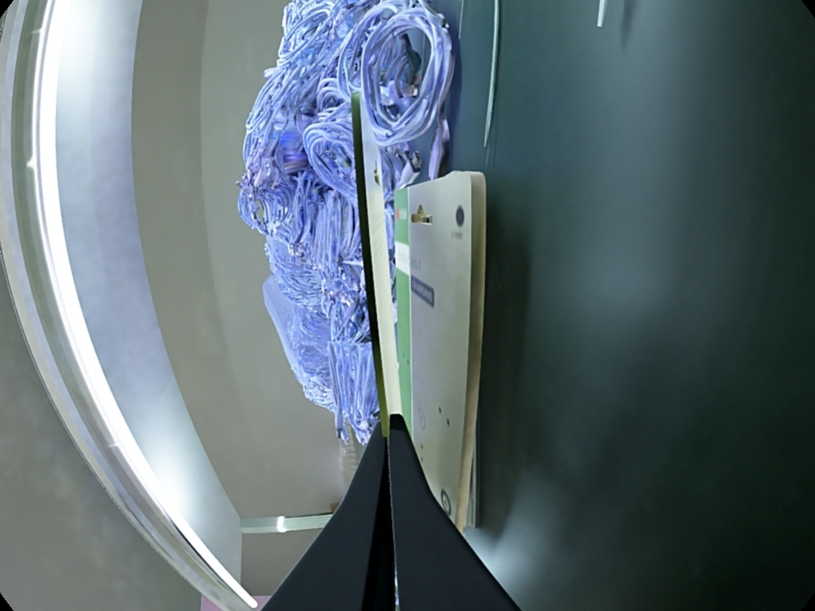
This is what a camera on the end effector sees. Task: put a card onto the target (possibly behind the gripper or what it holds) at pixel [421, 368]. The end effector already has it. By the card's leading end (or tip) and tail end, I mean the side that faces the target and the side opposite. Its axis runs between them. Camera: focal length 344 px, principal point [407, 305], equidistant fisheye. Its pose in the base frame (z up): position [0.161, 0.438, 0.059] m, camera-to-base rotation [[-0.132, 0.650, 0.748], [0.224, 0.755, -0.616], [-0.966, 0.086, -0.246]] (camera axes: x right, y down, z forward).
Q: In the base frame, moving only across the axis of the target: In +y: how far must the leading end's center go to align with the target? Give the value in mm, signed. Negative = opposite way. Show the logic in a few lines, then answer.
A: Move down in the image ≈ 0.0 mm, along [0.48, 0.88, 0.00]
Move away from the camera ≈ 28.9 mm, along [0.88, -0.48, 0.00]
y: 0.0 × 0.88 + 28.9 × -0.48 = -13.9 mm
Answer: -13.9
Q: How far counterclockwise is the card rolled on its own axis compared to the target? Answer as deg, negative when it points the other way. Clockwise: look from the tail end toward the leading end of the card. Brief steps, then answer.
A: Across its leading end, its midline runs from [373, 131] to [409, 521]
Matched to the target, that would run from [373, 130] to [409, 519]
So it's rolled about 1° counterclockwise
Answer: 1
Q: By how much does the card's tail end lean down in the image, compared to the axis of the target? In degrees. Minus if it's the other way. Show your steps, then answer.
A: Leading end at [393, 372]
10 mm back along its center line: [368, 374]
If it were straight, that would be at [369, 375]
The difference has a component of 1.5 px up in the image
At about 2.51 px/mm, that's 1.5 / 2.51 = 0.6 mm
Its tail end leans asin(0.6 / 10) = 3° that way, so its leading end points down in the image
Answer: -3
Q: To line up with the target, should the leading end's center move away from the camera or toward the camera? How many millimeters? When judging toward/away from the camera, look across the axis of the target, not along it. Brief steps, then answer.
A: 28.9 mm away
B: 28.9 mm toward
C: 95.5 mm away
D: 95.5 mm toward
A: Leading end at [393, 372], target at [421, 368]
Gap along the axis ≈ 19.7 mm
Pushed straight on, it lands at [440, 365]
Its miss has a component of 18.5 px toward the camera
Scale that way ≈ 0.64 px/mm
Offset = 18.5 / 0.64 = 28.9 mm
Answer: A
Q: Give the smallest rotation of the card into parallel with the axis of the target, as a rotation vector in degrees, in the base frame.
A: [-9, -10, 0]
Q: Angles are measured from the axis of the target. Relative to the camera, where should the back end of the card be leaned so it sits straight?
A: Toward the camera
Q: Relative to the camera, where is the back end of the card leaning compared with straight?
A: Away from the camera
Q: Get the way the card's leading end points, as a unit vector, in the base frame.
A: [-0.17, 0.16, -0.97]
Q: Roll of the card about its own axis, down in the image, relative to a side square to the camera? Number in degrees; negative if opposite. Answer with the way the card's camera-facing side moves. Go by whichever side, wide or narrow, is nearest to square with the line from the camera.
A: 26
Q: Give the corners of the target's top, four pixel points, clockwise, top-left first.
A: [393, 190], [471, 168], [450, 557], [401, 445]
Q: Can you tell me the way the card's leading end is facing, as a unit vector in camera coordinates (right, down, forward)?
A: [1.00, -0.08, 0.01]
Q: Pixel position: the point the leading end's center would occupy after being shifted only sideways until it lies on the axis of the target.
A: [382, 373]
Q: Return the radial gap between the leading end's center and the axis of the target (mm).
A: 28.9 mm
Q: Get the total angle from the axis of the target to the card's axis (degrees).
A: 14°
